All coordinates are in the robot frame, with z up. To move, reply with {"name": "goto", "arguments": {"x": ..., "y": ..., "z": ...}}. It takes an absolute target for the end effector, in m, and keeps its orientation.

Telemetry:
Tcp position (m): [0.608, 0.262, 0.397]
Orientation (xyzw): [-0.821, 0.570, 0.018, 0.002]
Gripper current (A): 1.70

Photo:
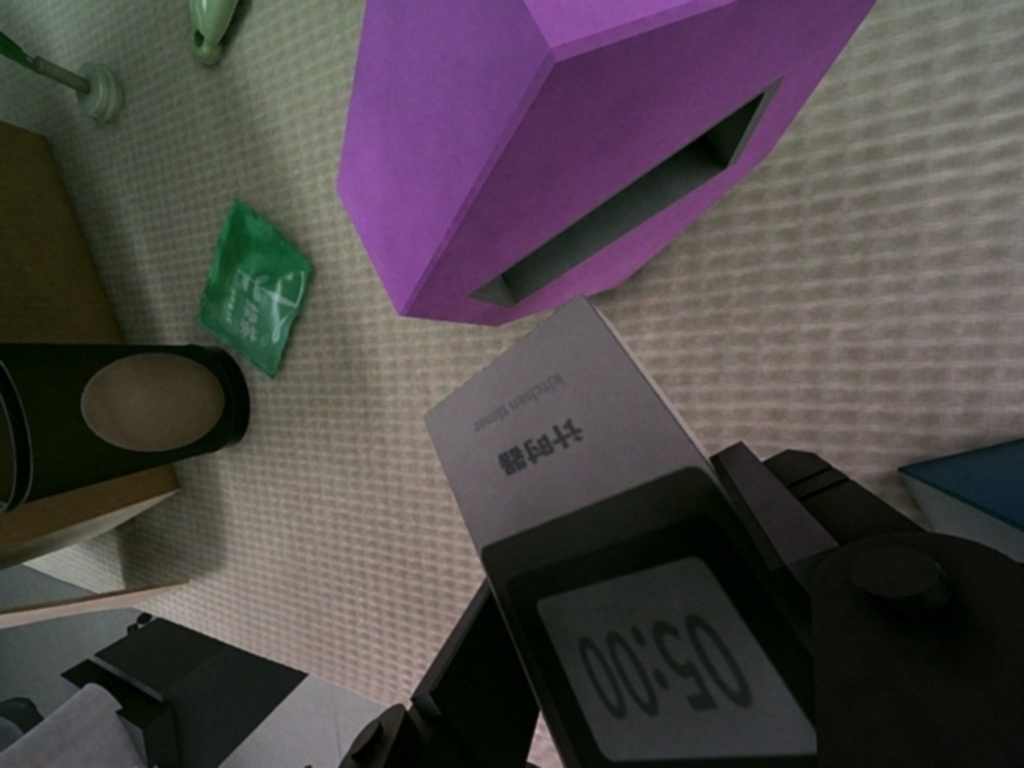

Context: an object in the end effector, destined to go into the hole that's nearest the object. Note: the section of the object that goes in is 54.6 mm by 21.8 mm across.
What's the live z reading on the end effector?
0.397 m

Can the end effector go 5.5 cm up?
{"name": "goto", "arguments": {"x": 0.608, "y": 0.262, "z": 0.452}}
